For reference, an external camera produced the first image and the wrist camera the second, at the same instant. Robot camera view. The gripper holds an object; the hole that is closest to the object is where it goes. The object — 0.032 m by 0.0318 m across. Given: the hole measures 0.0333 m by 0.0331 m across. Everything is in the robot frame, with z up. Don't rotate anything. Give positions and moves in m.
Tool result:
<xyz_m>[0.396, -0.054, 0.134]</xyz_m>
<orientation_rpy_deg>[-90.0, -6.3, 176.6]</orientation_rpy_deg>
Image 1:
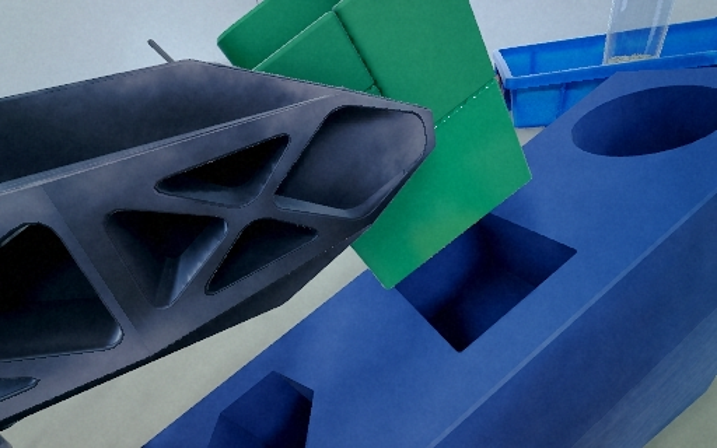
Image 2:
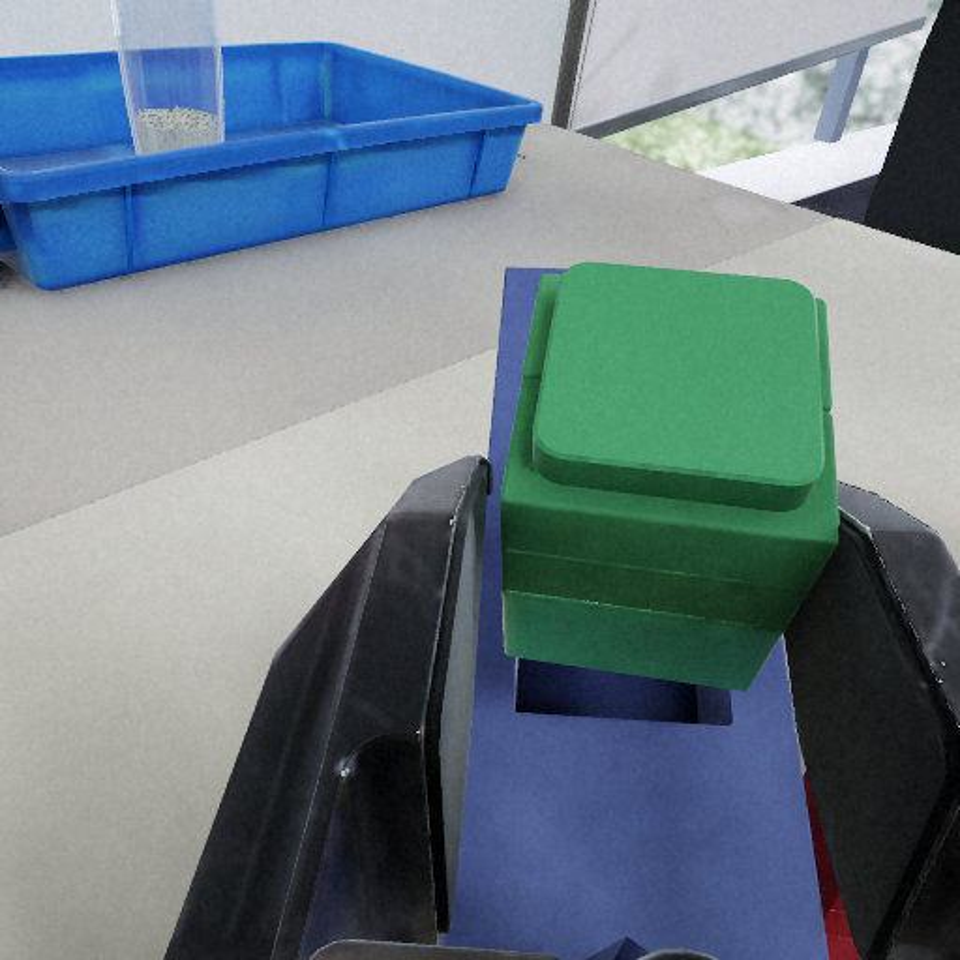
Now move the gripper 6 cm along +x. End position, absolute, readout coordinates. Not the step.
[0.456, -0.054, 0.134]
